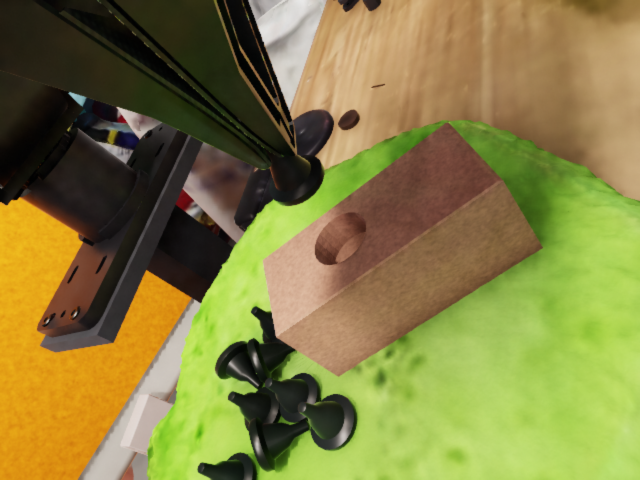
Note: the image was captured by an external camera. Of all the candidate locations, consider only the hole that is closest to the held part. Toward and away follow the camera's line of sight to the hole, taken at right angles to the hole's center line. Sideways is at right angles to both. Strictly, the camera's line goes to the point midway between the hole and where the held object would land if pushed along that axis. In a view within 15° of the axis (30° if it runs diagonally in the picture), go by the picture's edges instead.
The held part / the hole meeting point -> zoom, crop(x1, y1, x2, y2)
crop(240, 130, 410, 300)
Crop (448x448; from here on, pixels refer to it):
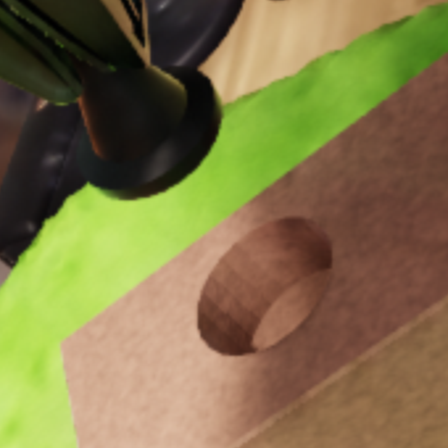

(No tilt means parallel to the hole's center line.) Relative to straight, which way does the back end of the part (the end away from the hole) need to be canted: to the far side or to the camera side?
Far side

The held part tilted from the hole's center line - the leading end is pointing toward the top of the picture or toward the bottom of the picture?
down

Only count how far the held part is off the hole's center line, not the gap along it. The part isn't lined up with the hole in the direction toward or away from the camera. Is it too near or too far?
Too far

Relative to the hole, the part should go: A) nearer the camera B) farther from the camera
A
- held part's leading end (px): [158, 143]
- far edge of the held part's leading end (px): [124, 110]
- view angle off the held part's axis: 53°
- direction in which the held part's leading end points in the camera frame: [0.47, 0.55, 0.69]
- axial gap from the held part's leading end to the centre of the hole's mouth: 20.7 mm
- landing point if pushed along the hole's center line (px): [274, 257]
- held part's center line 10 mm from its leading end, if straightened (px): [93, 79]
